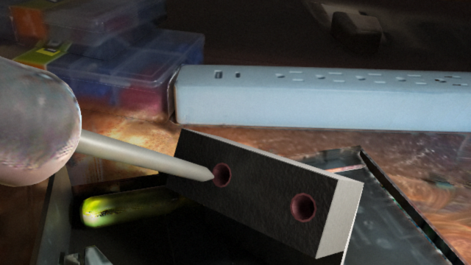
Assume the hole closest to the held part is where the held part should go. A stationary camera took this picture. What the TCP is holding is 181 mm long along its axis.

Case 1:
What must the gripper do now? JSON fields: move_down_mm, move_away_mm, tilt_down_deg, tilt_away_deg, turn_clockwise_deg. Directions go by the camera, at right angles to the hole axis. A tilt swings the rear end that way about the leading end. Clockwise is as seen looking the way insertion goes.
{"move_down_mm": -1.0, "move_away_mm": -1.5, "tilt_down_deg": 5, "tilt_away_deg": 11, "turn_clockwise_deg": 0}
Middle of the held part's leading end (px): (212, 176)
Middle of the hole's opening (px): (221, 175)
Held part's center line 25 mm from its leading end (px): (178, 166)
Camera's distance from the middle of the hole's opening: 15.1 cm
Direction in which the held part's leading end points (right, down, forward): [0.38, 0.23, 0.89]
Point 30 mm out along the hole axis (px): (166, 169)
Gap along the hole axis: 0.37 cm
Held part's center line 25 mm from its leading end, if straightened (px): (165, 172)
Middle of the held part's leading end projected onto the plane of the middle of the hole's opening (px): (218, 177)
